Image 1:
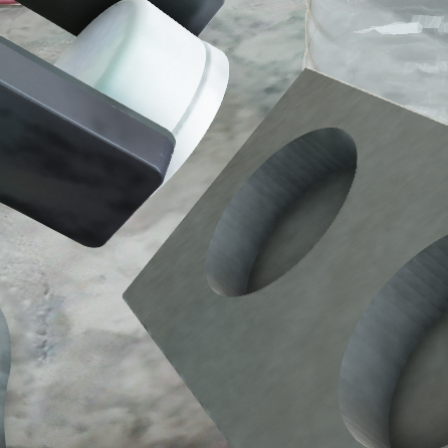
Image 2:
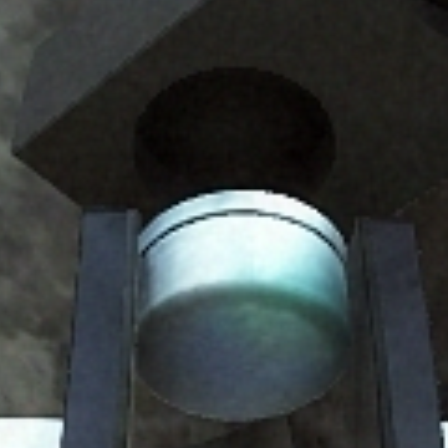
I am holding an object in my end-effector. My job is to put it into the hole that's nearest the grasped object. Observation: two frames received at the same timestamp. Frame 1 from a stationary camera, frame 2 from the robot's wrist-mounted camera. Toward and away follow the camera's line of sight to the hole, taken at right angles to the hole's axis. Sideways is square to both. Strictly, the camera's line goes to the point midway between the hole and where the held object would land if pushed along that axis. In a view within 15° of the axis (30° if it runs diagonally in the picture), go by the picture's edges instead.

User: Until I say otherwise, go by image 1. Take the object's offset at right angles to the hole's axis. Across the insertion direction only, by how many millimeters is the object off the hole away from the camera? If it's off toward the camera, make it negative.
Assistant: +2 mm
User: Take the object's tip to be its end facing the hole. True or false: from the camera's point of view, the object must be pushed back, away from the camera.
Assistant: False
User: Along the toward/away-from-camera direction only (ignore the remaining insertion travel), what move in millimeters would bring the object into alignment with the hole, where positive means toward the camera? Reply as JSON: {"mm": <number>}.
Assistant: {"mm": 2}
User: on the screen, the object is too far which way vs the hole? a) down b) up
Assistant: a
